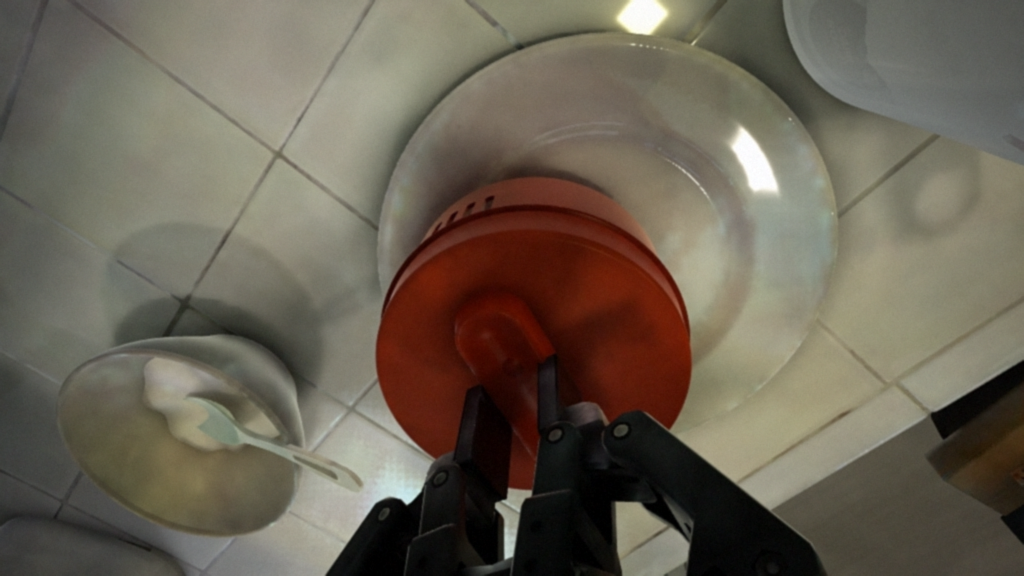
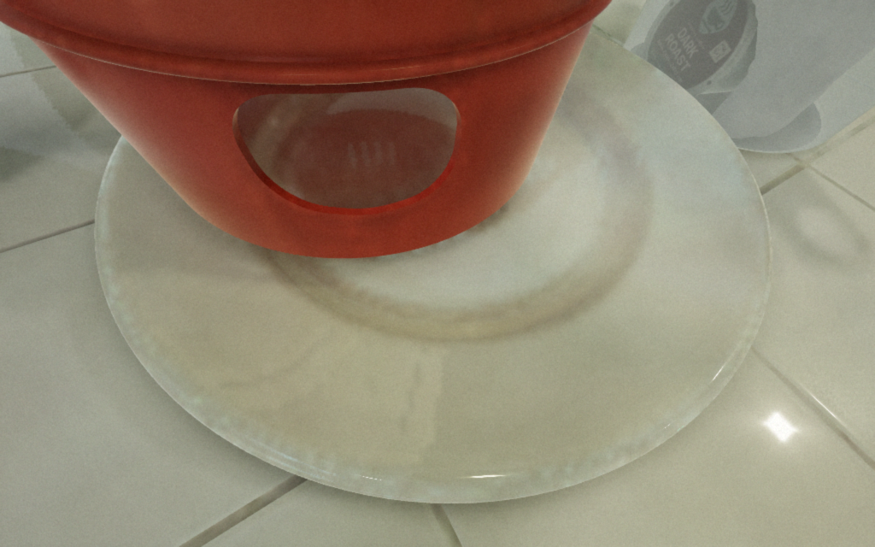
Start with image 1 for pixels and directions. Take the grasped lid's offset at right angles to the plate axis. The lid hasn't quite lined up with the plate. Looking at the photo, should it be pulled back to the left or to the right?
It should be pulled back to the right.
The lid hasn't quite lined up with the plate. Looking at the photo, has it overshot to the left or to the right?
It has overshot to the left.
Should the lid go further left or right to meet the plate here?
right
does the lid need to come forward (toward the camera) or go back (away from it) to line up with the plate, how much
forward, 3.8 mm
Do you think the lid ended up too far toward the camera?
No
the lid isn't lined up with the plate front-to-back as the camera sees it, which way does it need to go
forward, toward the camera
